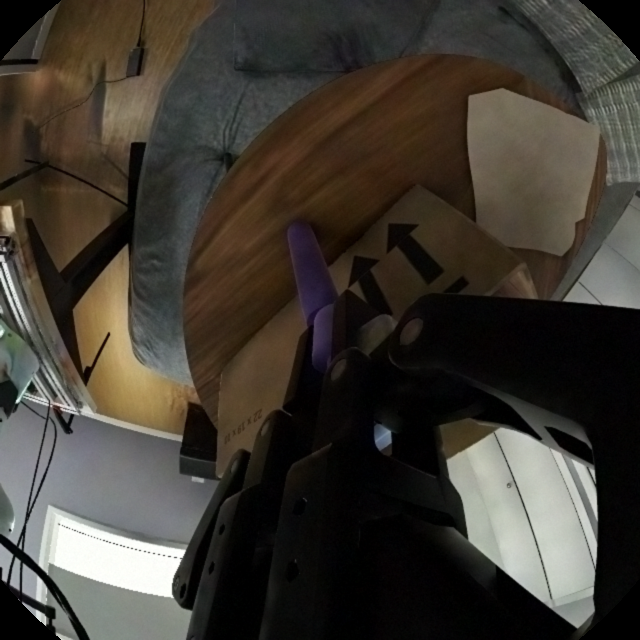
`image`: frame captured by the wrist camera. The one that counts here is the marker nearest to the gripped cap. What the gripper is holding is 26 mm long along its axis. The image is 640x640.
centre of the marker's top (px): (326, 321)
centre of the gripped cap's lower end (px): (335, 320)
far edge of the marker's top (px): (330, 334)
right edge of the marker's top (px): (345, 316)
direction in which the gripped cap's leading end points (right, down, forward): [-0.04, -0.60, 0.80]
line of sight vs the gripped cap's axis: 37°
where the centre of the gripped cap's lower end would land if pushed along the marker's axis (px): (332, 308)
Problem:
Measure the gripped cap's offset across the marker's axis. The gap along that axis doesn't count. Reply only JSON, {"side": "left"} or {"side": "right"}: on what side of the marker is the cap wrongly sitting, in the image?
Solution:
{"side": "right"}
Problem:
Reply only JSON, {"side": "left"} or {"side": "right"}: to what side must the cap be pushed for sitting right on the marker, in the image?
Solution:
{"side": "left"}
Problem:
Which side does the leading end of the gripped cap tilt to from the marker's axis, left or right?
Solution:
right
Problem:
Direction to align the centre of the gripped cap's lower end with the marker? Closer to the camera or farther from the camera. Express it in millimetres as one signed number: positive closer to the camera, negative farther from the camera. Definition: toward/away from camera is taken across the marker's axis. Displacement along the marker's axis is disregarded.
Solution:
-6
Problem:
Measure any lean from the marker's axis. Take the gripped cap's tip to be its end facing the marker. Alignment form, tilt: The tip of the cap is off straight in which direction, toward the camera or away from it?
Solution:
The tip is off straight by 6° away from the camera.
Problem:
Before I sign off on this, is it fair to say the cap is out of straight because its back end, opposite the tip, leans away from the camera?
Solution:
No
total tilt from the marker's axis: 8°
